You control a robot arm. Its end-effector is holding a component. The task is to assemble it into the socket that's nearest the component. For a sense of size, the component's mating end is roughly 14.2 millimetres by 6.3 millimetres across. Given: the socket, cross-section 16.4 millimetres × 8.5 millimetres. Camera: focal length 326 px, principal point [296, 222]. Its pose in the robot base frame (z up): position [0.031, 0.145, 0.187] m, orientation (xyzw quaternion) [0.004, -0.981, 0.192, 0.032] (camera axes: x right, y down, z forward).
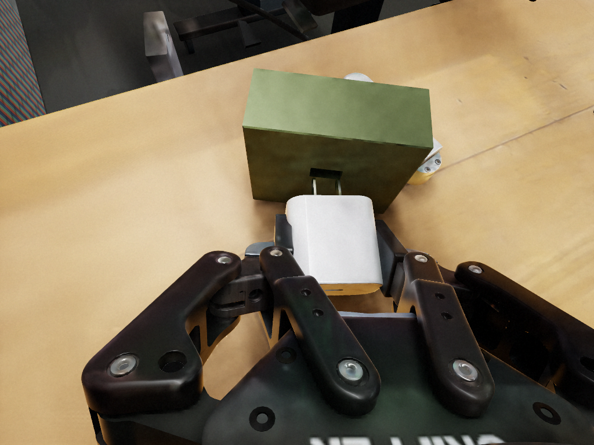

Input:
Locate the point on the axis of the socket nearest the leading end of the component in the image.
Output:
[325, 176]

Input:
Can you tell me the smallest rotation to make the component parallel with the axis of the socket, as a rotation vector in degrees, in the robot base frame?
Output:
[-1, 0, -7]

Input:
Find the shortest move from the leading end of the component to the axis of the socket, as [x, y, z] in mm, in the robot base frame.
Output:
[0.4, 0.0, 3.1]

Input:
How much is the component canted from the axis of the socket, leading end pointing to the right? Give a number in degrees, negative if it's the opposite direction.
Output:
-7

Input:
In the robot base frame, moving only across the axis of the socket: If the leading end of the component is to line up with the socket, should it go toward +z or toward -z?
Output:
+z

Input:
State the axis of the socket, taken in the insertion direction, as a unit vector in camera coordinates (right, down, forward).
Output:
[0.10, -0.92, 0.38]

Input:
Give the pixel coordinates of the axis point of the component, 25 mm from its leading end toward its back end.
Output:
[328, 223]

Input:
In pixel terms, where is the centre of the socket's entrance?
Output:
[325, 173]

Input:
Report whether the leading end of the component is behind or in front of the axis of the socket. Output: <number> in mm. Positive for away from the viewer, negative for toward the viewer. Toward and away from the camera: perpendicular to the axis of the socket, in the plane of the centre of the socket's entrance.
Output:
3

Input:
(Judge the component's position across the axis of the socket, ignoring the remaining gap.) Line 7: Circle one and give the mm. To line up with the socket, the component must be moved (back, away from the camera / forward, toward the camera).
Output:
Forward, toward the camera, 3 mm

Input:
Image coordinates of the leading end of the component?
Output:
[325, 179]

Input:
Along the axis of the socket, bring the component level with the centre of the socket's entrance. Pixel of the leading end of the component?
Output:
[325, 177]

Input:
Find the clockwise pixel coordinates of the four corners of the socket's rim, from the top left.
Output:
[310, 167], [343, 171], [340, 179], [309, 176]

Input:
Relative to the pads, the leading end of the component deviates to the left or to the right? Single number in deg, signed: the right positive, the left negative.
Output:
-2

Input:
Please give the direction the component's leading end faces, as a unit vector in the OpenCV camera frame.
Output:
[-0.03, -0.92, 0.39]

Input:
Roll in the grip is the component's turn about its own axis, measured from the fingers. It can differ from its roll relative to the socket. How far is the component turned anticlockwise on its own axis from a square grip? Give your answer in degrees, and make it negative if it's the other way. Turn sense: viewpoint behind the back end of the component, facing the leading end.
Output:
1
